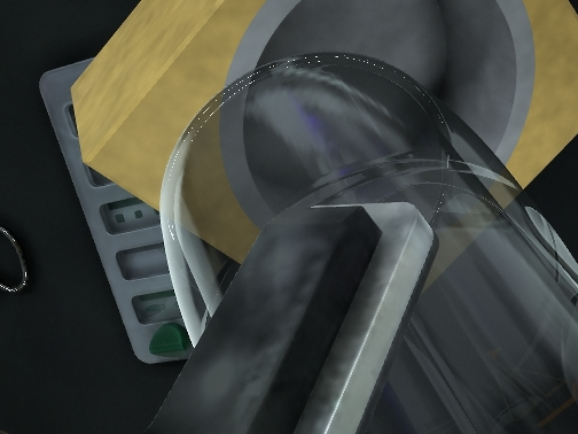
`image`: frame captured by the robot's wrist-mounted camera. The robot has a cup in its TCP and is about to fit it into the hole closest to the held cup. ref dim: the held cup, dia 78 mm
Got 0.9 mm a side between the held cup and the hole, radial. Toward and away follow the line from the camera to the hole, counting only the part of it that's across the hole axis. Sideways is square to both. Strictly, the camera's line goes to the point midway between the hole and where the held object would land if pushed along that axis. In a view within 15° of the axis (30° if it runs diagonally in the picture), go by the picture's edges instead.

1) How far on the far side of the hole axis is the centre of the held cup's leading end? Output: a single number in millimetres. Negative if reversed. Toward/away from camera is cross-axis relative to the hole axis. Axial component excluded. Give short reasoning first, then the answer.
Leading end at (312, 199), hole at (387, 115)
Gap along the axis ≈ 7.9 mm
Pushed straight in, it lands at (302, 186)
Its miss has a component of 14.2 px nearer to the camera
Scale that way ≈ 3.13 px/mm
Offset = 14.2 / 3.13 = 4.5 mm
Answer: -4.5

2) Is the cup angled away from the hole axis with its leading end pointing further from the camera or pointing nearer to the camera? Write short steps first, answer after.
Leading end at (312, 199)
50 mm back along its center line: (385, 322)
If it were straight, that would be at (404, 311)
The difference has a component of 5.2 px nearer to the camera
At about 3.64 px/mm, that's 5.2 / 3.64 = 1.4 mm
Its back end leans asin(1.4 / 50) = 2° that way, so its leading end points further from the camera
Answer: Further

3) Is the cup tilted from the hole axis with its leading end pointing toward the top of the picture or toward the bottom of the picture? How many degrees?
Up, 5°

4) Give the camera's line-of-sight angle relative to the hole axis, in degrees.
34°
